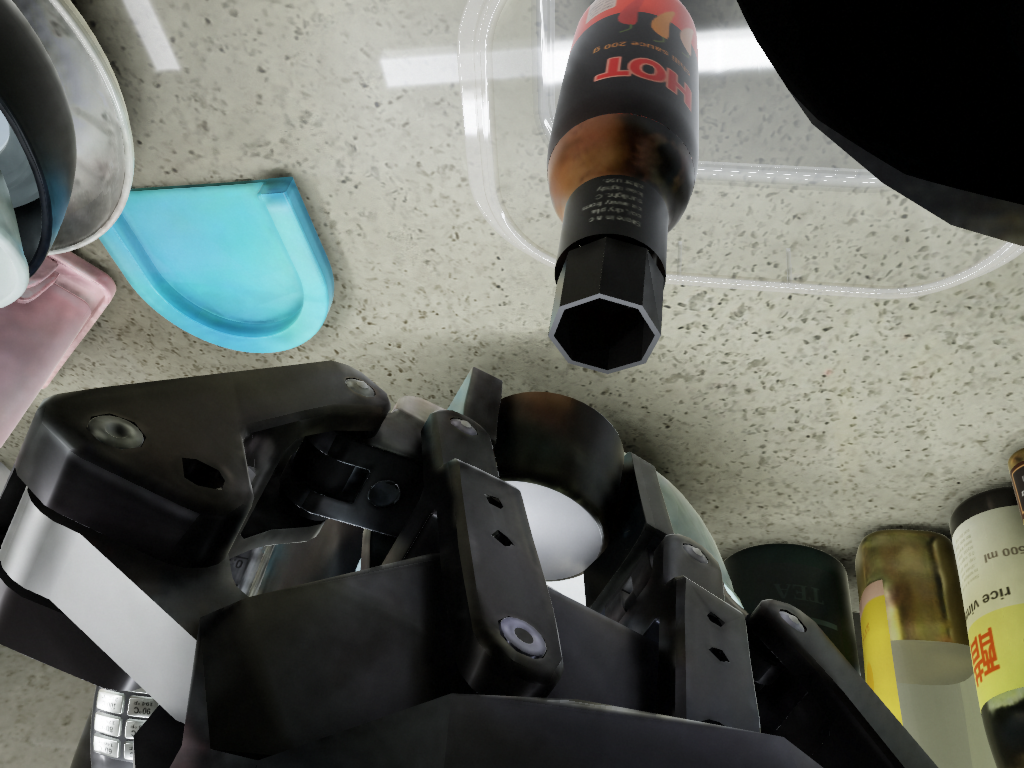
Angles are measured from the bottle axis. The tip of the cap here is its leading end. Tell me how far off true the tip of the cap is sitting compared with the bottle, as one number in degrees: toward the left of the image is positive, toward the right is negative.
-4.9°

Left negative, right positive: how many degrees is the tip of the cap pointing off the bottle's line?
4.9°

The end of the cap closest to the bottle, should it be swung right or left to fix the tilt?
It should be swung left.

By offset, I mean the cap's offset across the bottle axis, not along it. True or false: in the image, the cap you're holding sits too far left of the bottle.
True

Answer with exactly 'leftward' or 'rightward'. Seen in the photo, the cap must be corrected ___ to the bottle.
rightward

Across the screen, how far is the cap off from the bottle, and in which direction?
9.2 mm to the left

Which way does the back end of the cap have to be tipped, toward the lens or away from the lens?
Away from the lens

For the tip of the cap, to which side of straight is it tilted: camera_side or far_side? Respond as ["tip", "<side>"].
["tip", "far_side"]
